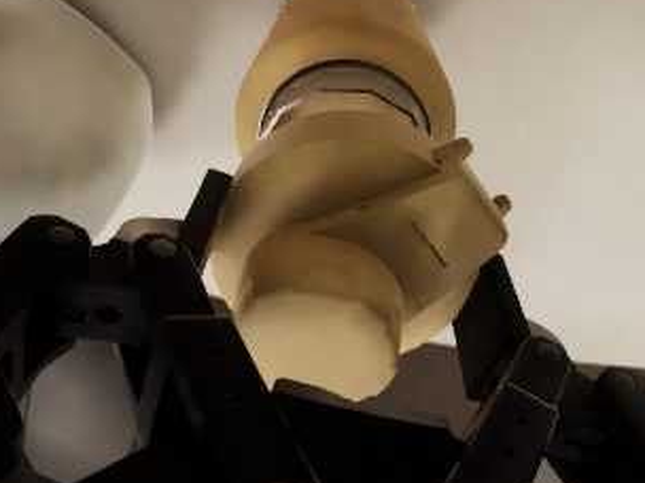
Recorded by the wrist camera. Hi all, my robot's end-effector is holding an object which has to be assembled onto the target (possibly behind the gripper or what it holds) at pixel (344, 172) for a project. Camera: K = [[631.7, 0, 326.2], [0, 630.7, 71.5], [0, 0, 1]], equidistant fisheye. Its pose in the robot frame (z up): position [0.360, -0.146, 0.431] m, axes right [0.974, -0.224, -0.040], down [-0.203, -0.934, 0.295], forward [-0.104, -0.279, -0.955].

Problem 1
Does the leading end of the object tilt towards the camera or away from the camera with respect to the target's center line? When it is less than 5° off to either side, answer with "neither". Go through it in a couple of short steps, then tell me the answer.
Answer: Leading end at (347, 224)
30 mm back along its center line: (343, 287)
If it were straight, that would be at (346, 288)
The difference has a component of 1.1 px towards the camera
At about 3.3 px/mm, that's 1.1 / 3.3 = 0.3 mm
Its tail end leans asin(0.3 / 30) = 1° that way, so its leading end points away from the camera
=> neither
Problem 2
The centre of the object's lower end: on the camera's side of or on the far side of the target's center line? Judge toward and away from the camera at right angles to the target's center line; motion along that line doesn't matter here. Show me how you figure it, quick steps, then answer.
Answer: Leading end at (347, 224), target at (344, 172)
Gap along the axis ≈ 44.1 mm
Pushed straight on, it lands at (348, 158)
Its miss has a component of 14.0 px towards the camera
Scale that way ≈ 2.61 px/mm
Offset = 14.0 / 2.61 = 5.4 mm
=> Camera's side
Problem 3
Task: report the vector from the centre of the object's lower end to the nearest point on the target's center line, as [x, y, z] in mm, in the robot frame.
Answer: [-2.8, -4.9, 0.0]
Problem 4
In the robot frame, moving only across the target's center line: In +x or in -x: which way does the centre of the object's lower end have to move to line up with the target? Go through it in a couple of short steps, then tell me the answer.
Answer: Move right ≈ -1.6 mm, along [0.97, -0.24, 0.00]
Move away from the camera ≈ 5.4 mm, along [-0.24, -0.97, 0.00]
x: -1.6 × 0.97 + 5.4 × -0.24 = -2.8 mm
=> -x
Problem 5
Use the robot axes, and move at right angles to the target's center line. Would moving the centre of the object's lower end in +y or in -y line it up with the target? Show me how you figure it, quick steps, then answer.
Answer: Move right ≈ -1.6 mm, along [0.97, -0.24, 0.00]
Move away from the camera ≈ 5.4 mm, along [-0.24, -0.97, 0.00]
y: -1.6 × -0.24 + 5.4 × -0.97 = -4.9 mm
=> -y
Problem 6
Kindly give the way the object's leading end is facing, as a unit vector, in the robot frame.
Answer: [0.02, -0.02, -1.00]
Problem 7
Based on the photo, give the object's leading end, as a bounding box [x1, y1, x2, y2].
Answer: [226, 108, 471, 320]
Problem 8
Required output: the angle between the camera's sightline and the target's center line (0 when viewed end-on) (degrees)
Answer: 26°
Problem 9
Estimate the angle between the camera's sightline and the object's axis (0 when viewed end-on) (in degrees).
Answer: 30°
